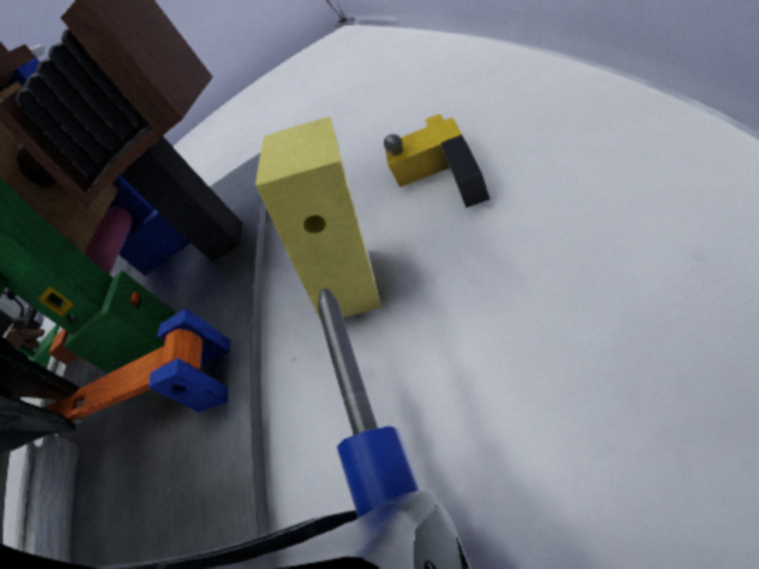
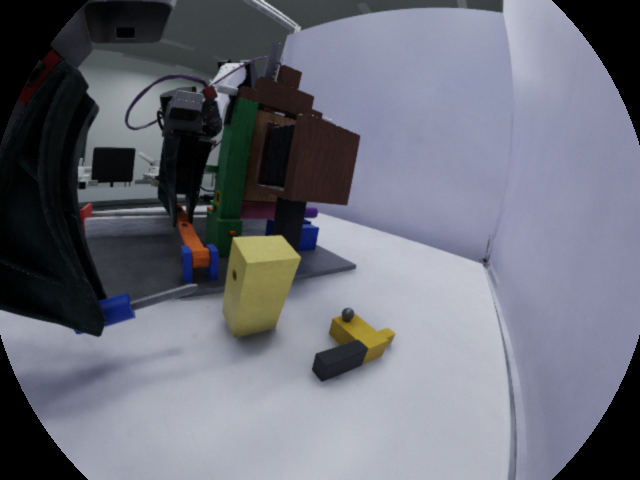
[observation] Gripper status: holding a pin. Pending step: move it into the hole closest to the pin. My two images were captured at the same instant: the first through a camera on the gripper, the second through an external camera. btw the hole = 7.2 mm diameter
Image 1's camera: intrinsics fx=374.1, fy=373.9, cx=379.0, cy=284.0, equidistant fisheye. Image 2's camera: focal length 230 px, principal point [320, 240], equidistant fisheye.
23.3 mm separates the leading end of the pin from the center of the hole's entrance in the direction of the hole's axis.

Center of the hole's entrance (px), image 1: [314, 224]
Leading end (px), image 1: [324, 290]
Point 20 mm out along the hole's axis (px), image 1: [318, 267]
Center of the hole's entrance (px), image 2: [234, 275]
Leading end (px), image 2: [197, 286]
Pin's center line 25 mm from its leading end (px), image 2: [159, 297]
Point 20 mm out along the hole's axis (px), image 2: [203, 278]
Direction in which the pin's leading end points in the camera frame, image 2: [0.73, -0.21, 0.65]
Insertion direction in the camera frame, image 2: [0.75, -0.04, 0.66]
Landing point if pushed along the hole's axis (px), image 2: [233, 281]
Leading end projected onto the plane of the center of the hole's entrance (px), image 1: [318, 238]

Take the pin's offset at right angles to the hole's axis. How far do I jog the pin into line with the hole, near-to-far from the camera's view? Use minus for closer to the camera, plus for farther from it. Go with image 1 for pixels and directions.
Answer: -6.0 mm

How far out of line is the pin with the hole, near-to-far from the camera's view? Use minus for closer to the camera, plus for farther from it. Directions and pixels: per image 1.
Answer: +6.0 mm

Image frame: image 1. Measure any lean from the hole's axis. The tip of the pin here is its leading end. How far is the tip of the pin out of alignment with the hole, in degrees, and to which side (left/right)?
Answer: 7.2 degrees, left

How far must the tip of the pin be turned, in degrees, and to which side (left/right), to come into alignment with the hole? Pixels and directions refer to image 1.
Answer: 7.2 degrees, right

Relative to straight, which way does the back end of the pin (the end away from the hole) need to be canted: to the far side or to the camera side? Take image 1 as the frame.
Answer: Camera side

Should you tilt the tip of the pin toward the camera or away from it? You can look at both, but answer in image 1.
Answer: away
